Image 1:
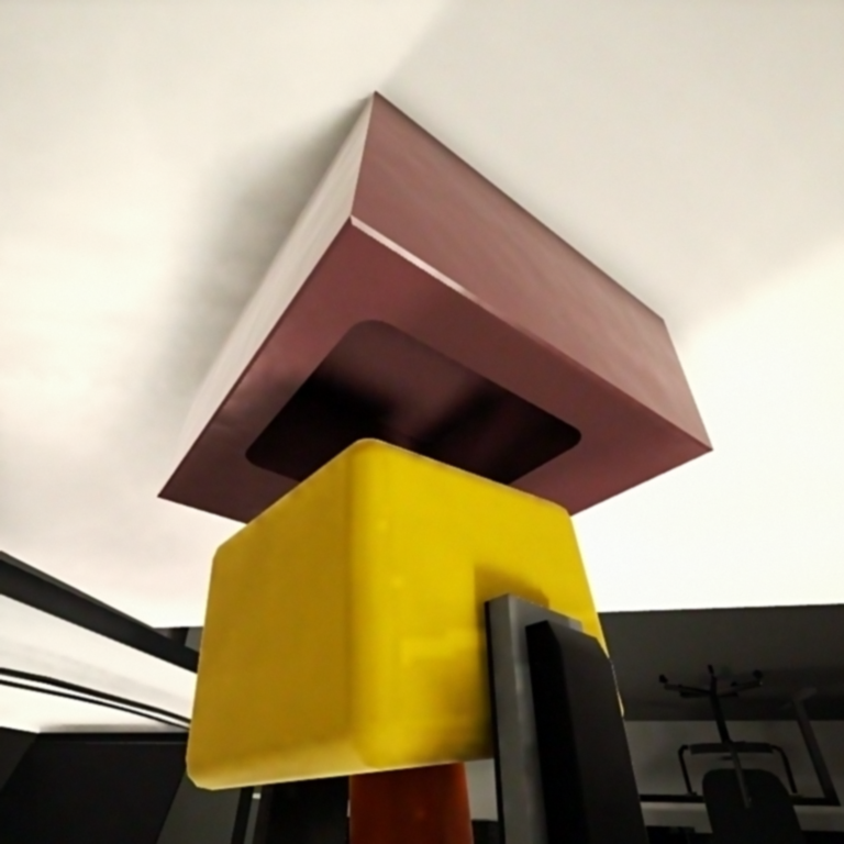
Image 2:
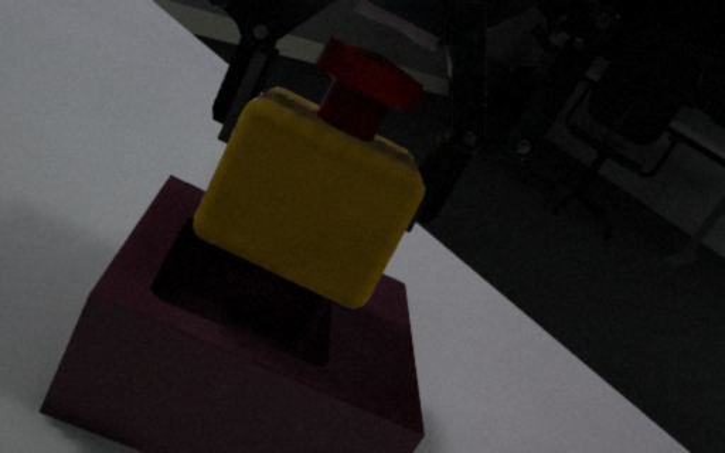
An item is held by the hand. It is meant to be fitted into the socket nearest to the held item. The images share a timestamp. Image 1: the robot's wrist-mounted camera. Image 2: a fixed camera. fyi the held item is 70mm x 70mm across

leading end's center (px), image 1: [391, 521]
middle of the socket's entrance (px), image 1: [407, 448]
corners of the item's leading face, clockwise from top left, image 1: [219, 541], [363, 428], [563, 502], [407, 574]
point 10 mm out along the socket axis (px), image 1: [405, 478]
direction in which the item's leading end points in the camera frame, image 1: [-0.09, -0.83, 0.55]
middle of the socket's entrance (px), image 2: [252, 286]
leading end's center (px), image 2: [284, 249]
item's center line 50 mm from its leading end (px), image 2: [338, 139]
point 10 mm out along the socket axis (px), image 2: [262, 266]
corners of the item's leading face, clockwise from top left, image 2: [224, 196], [357, 260], [355, 314], [191, 236]
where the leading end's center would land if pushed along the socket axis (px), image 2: [262, 291]
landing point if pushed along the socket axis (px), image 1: [395, 454]
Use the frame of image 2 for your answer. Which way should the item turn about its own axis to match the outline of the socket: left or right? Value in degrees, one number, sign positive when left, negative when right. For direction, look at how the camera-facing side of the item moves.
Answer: -5
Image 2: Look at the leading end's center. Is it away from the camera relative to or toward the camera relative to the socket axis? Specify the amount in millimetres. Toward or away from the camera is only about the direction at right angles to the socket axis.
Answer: toward, 0.3 mm
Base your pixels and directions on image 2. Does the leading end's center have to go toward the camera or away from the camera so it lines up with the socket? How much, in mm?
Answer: away, 0.3 mm
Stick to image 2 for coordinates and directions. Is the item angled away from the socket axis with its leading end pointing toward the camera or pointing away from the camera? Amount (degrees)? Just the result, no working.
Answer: toward, 8°
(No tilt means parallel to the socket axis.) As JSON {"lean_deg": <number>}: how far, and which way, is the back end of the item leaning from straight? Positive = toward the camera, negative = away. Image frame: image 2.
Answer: {"lean_deg": -8}
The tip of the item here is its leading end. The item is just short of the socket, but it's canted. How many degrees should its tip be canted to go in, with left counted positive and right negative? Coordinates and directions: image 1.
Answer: -7°
